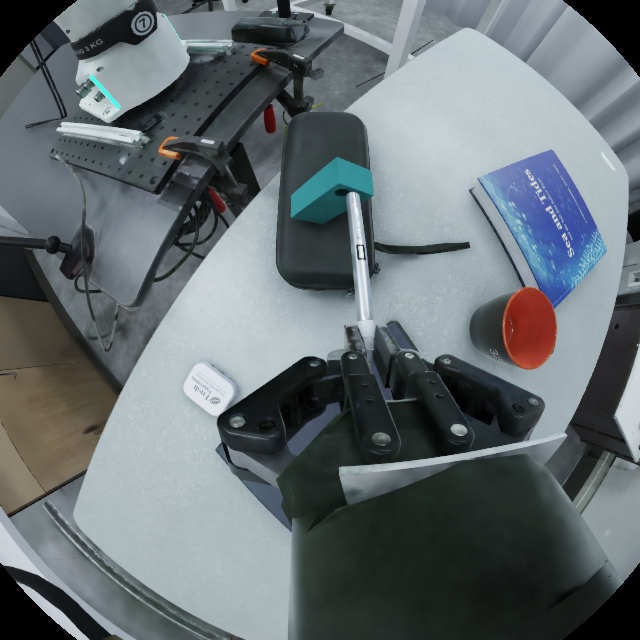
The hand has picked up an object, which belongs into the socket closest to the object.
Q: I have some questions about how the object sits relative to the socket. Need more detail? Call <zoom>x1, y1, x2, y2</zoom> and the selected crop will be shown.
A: <zoom>310, 160, 410, 260</zoom>
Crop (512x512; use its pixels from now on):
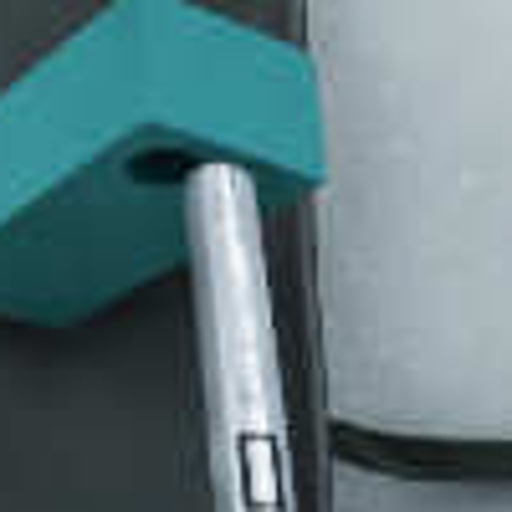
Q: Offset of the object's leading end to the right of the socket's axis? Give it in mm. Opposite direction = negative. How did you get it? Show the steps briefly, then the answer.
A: Leading end at (217, 182), socket at (165, 167)
Gap along the axis ≈ 5.7 mm
Pushed straight in, it lands at (215, 149)
Its miss has a component of 51.0 px to the right
Scale that way ≈ 6.59 px/mm
Offset = 51.0 / 6.59 = 7.7 mm
Answer: +7.7
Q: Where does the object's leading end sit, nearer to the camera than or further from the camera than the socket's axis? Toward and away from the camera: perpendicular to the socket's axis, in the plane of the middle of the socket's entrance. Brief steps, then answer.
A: Leading end at (217, 182), socket at (165, 167)
Gap along the axis ≈ 5.7 mm
Pushed straight in, it lands at (215, 149)
Its miss has a component of 15.3 px nearer to the camera
Scale that way ≈ 3.08 px/mm
Offset = 15.3 / 3.08 = 5.0 mm
Answer: nearer
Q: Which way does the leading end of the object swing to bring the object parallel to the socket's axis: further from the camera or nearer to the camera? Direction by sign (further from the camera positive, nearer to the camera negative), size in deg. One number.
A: -11
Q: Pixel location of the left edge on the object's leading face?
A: (182, 184)
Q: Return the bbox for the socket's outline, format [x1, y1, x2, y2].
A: [125, 148, 205, 185]
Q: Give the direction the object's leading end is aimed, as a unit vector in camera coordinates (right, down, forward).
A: [-0.04, -0.97, 0.24]
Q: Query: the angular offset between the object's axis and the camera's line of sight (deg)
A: 51°
